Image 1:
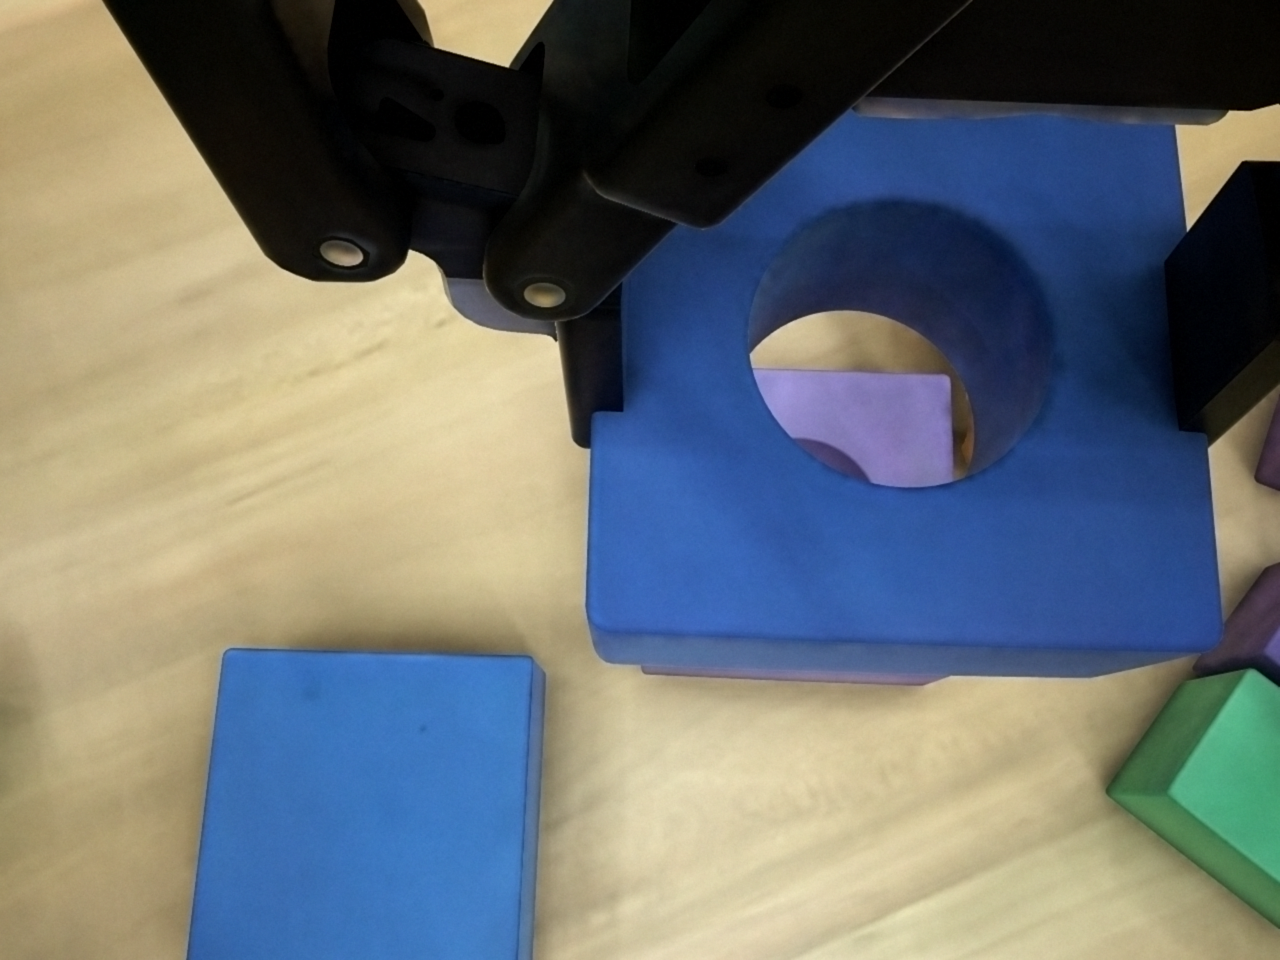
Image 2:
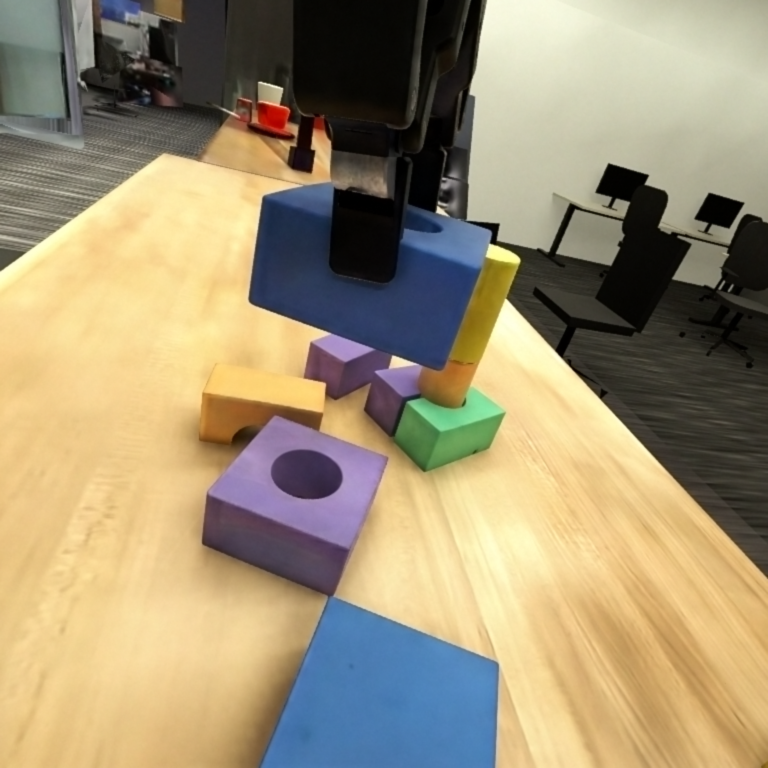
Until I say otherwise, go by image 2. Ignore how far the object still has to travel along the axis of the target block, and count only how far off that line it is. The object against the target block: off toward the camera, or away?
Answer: toward the camera
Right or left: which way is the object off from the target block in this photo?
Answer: It's off to the right.
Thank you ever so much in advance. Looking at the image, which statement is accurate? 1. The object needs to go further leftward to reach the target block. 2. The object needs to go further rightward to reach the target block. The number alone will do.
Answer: 1
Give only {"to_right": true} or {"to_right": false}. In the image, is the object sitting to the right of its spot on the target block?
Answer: {"to_right": true}
